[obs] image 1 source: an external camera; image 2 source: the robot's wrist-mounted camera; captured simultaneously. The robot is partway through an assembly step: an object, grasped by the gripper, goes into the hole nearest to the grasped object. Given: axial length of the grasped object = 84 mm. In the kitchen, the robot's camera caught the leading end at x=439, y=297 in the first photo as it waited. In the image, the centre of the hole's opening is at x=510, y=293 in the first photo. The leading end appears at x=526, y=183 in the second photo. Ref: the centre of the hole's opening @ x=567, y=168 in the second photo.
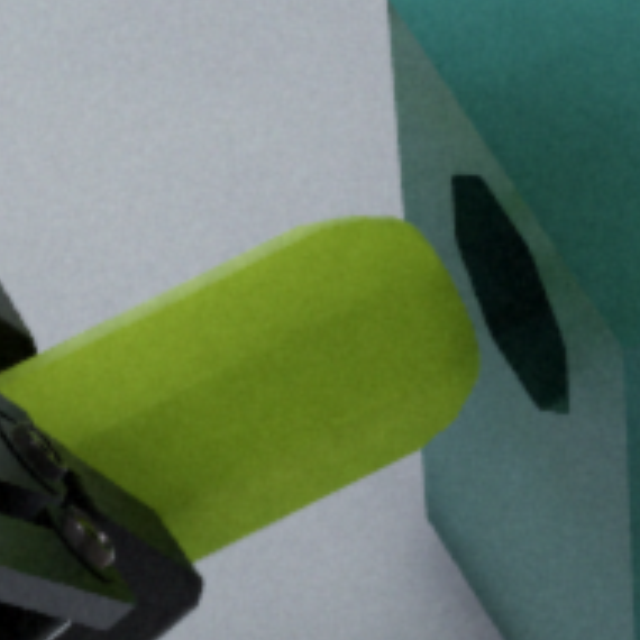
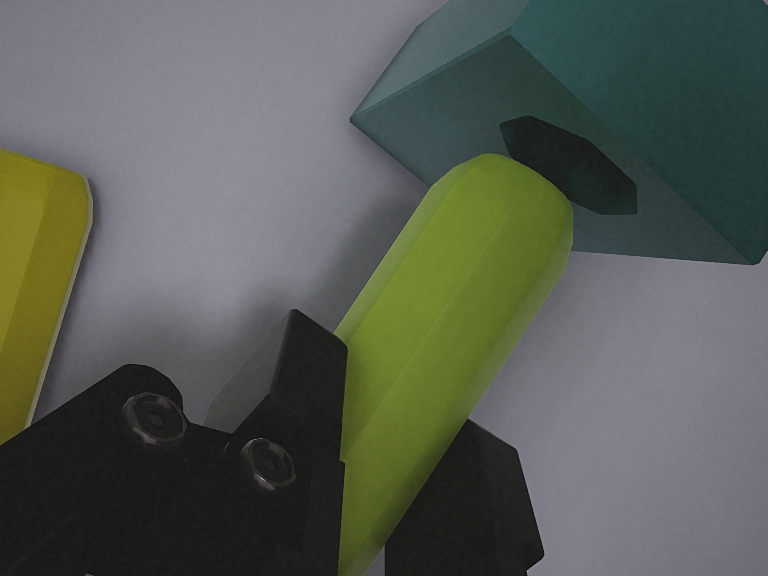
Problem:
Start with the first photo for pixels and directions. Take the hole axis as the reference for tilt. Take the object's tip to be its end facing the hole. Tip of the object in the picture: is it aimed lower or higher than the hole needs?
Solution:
higher
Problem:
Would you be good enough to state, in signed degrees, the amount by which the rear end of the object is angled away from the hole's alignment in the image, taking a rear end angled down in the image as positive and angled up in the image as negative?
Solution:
+4°
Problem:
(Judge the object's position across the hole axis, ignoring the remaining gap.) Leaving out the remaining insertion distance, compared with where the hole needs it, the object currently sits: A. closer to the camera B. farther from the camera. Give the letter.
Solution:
B
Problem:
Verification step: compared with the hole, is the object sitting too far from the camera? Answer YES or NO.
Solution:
YES
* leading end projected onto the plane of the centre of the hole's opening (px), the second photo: x=546, y=154
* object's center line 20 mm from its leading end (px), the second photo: x=440, y=313
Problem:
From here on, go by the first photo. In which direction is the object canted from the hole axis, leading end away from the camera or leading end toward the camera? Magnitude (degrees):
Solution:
1° toward
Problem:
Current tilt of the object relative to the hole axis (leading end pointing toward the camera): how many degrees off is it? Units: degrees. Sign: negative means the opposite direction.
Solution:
1
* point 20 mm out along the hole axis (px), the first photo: x=275, y=390
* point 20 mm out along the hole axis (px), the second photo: x=479, y=295
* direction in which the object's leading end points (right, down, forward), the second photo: [0.55, -0.83, 0.03]
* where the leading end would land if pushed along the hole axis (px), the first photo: x=493, y=275
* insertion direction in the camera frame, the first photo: [0.90, -0.38, 0.24]
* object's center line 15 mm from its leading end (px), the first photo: x=268, y=382
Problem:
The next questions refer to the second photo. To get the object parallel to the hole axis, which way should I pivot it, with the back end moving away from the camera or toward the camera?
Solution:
toward
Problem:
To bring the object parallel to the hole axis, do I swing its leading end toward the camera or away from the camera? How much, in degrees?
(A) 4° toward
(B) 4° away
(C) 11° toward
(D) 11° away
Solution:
B
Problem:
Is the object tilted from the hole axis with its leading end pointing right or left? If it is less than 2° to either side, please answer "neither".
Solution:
neither
